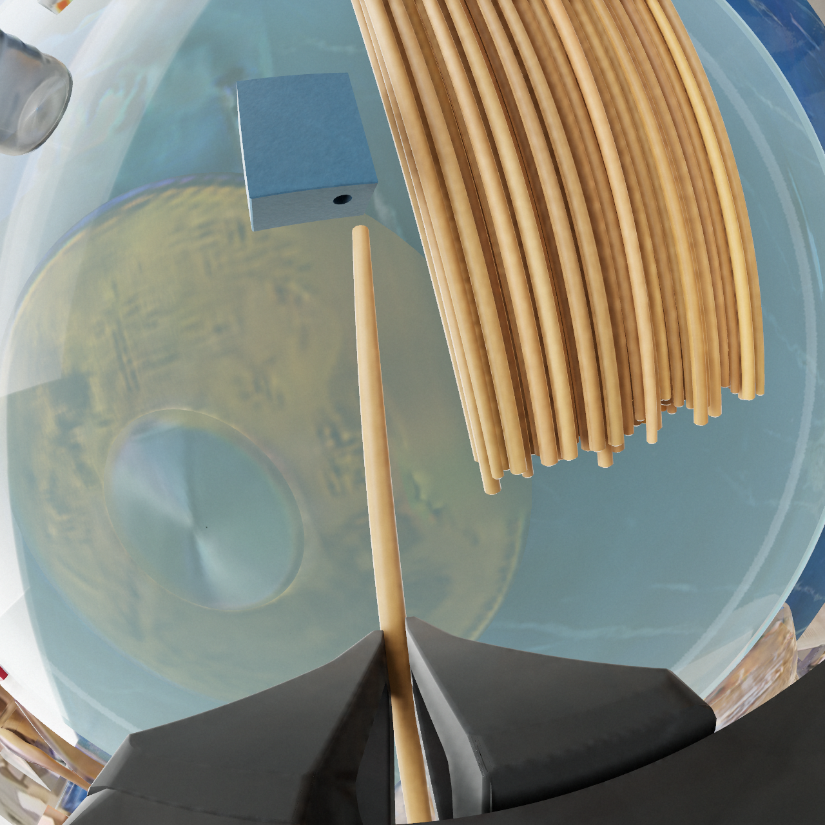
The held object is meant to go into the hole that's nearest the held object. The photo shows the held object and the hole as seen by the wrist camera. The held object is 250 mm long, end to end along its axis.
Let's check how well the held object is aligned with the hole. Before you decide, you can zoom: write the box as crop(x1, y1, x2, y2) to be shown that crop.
crop(260, 150, 450, 340)
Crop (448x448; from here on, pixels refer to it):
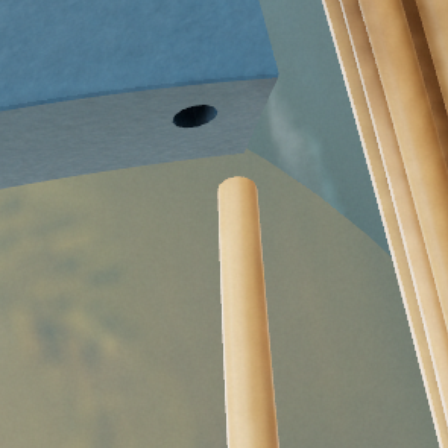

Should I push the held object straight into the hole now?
No. Swing the held object's rear end 8° to the right and 17° away from the viewer, pivoting on its leading end. Move the held object 3.5 mm to the left and 4.9 mm away from the viewer. Then slide it straight in.

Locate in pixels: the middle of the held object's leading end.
(237, 185)

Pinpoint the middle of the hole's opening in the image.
(195, 116)

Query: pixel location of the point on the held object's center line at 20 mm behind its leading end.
(244, 305)

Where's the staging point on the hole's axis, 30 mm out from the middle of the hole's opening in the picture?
(239, 304)

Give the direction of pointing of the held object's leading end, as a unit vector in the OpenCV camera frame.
[-0.10, -0.96, 0.26]

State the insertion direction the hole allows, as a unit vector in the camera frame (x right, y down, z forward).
[-0.24, -0.97, -0.04]

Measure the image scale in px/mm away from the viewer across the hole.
3.2

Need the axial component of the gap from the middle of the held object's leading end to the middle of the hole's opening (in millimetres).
14.7

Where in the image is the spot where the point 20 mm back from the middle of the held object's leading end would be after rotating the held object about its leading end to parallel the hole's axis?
(270, 320)
